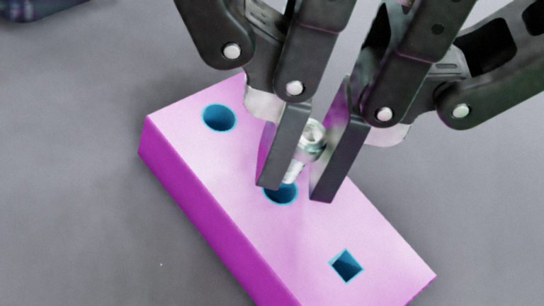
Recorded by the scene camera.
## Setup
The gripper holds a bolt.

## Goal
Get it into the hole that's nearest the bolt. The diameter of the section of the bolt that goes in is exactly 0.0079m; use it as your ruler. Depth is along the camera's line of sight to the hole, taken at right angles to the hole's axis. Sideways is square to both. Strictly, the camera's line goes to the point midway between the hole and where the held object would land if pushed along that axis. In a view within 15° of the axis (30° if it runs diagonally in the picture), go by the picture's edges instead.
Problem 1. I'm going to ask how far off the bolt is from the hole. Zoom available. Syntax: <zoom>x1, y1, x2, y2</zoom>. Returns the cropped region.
<zoom>220, 120, 350, 250</zoom>
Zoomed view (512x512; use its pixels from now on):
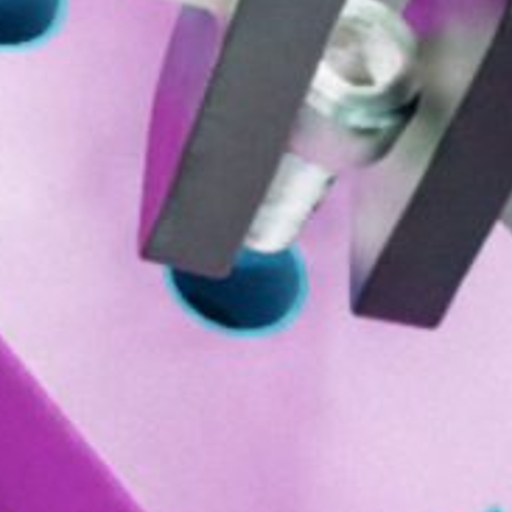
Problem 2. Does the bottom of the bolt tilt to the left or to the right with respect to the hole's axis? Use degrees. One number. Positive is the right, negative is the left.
-1
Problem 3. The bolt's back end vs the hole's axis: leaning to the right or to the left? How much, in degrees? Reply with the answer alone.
Right, 1 deg
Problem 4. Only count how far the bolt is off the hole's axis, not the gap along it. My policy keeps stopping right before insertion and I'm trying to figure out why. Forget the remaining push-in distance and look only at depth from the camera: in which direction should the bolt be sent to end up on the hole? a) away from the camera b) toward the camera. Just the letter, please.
b
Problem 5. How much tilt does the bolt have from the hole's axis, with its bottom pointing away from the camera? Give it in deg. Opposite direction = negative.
-1
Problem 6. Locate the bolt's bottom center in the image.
(259, 211)
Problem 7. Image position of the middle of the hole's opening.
(234, 270)
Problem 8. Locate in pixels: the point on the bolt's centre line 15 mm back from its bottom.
(319, 112)
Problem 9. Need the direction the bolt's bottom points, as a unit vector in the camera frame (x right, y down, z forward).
[-0.31, 0.55, 0.78]
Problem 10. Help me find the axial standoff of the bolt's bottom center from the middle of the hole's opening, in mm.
5 mm
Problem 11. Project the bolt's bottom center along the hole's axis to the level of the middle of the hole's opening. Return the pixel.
(239, 244)
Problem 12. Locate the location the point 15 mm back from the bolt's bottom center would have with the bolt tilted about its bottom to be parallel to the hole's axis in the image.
(317, 112)
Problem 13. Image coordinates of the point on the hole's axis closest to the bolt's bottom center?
(254, 237)
